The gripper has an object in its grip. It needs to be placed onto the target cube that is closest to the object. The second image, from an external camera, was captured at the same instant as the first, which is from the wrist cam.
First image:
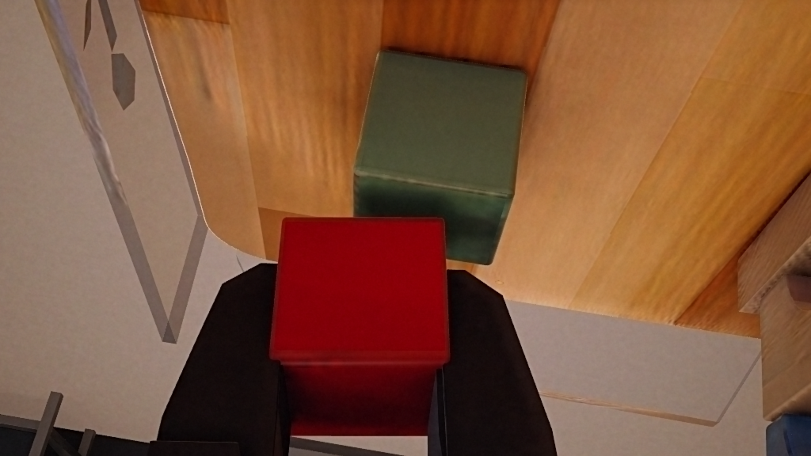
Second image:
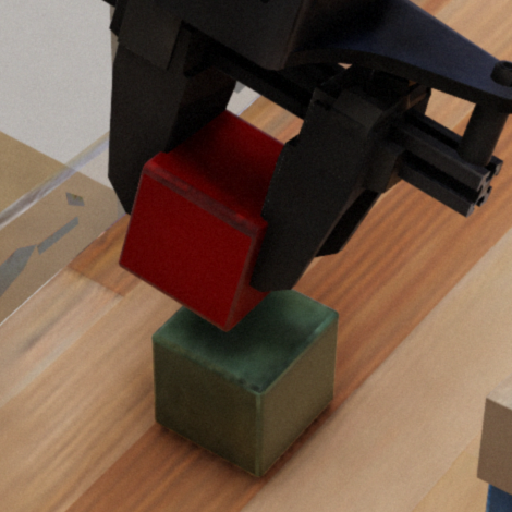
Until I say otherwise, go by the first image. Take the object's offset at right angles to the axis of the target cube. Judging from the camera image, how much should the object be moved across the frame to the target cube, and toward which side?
10.4 mm toward the right

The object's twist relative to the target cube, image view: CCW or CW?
CCW

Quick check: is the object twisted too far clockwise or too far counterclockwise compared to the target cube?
counterclockwise

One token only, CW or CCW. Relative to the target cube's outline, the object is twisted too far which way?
CCW

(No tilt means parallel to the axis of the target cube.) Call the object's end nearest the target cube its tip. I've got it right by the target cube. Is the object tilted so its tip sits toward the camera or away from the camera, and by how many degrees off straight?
Tip away from the camera, 9°

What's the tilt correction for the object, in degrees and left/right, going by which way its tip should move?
8° right
